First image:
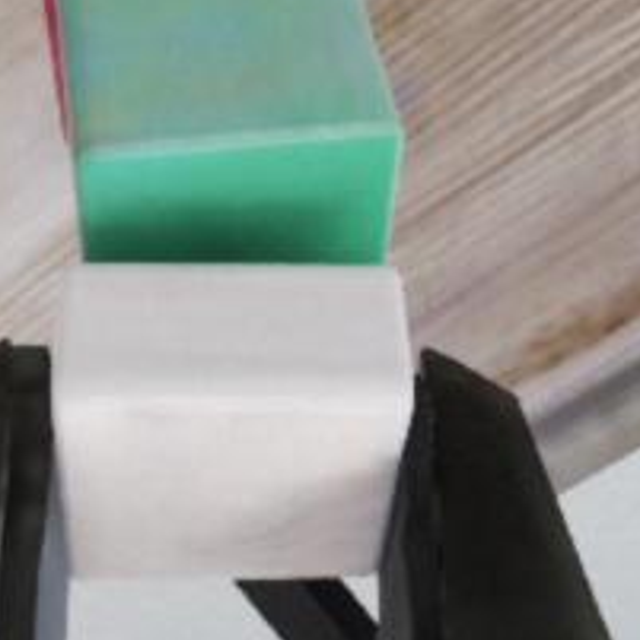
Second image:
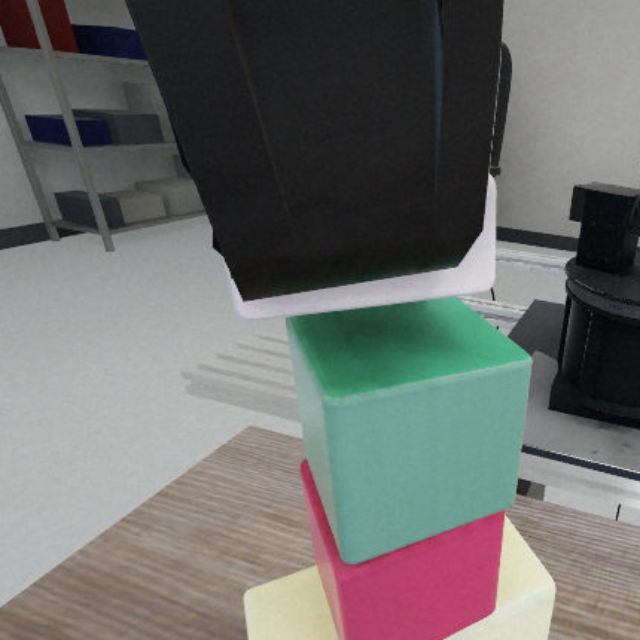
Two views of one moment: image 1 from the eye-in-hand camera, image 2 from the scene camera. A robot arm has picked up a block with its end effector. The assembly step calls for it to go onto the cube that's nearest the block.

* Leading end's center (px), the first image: (226, 359)
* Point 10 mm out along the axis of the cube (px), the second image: (402, 267)
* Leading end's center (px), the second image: (354, 282)
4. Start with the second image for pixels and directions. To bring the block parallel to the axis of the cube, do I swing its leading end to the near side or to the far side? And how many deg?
6° to the far side
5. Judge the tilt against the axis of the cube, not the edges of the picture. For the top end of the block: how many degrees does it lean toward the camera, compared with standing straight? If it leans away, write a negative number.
-6°
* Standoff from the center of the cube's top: 8 mm
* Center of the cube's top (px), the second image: (404, 332)
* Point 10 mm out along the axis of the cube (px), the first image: (255, 335)
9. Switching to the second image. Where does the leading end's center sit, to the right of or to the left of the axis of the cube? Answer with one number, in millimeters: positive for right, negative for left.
-7
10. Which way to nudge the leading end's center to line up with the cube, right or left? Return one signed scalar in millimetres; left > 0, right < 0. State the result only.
-7
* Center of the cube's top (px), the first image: (240, 251)
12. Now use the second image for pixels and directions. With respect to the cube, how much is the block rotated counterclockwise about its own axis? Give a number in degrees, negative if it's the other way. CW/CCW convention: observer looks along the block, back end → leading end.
-1
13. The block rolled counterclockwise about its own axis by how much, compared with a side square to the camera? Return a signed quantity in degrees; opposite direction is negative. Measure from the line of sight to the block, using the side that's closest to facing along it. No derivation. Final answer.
12
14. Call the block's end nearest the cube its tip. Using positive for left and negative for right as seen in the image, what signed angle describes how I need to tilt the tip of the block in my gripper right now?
2°
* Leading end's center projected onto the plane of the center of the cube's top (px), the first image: (216, 295)
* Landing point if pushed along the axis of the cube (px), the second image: (358, 332)
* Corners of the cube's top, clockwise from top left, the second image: (282, 309), (453, 290), (539, 357), (322, 401)
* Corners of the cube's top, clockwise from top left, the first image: (70, 153), (409, 127), (380, 332), (91, 361)
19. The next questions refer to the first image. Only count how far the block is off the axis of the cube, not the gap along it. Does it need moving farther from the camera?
No.
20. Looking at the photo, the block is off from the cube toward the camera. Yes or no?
No
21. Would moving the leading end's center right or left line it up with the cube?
Right
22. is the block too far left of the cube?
yes
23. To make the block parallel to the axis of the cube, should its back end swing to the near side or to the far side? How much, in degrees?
1° to the far side
